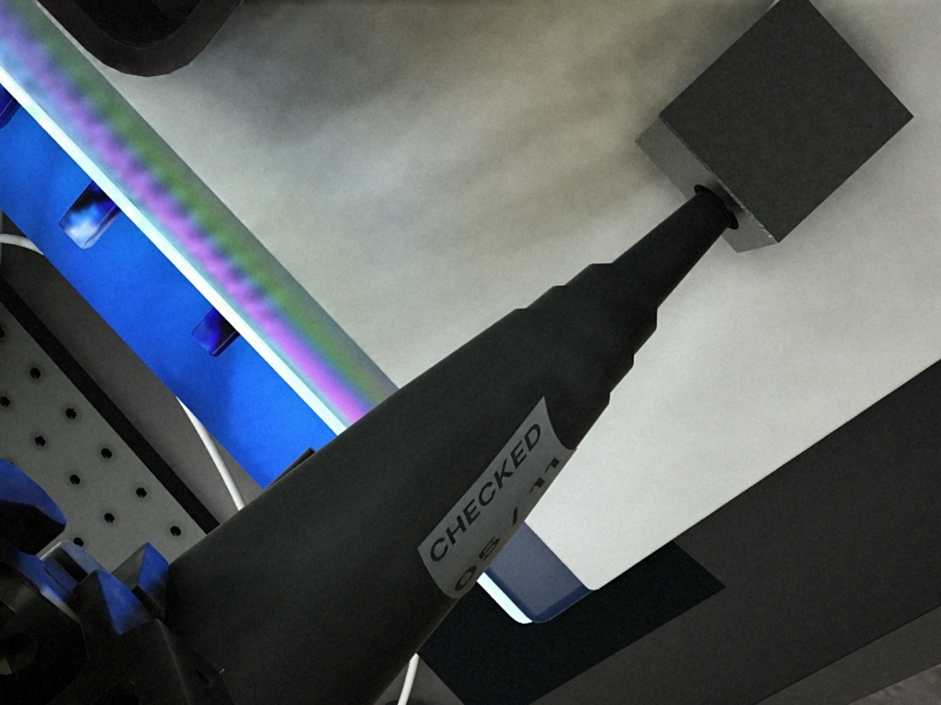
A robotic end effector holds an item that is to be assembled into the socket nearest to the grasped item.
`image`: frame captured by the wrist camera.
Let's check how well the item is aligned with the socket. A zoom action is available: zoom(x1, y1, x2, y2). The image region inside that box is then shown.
zoom(600, 140, 790, 330)
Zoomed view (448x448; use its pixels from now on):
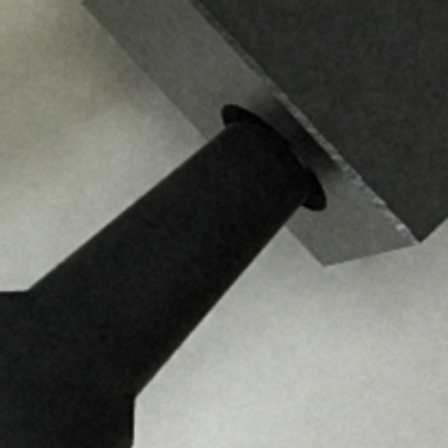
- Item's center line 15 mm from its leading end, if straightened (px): (148, 274)
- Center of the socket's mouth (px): (273, 158)
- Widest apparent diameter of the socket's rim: 144 px
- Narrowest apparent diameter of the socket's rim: 43 px
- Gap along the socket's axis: 1.4 mm
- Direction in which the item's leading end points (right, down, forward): [0.72, -0.67, 0.19]
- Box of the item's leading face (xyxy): [223, 119, 310, 206]
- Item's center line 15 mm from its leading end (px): (157, 268)
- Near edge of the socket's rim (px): (289, 142)
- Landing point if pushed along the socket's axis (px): (276, 153)
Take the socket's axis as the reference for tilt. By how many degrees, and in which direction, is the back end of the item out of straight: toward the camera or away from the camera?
12°, toward the camera
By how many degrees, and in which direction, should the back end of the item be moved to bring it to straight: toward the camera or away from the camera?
12°, away from the camera
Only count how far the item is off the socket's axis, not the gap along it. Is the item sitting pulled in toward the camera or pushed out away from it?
Pulled in toward the camera, 1.9 mm.
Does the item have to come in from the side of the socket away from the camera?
No
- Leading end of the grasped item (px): (266, 163)
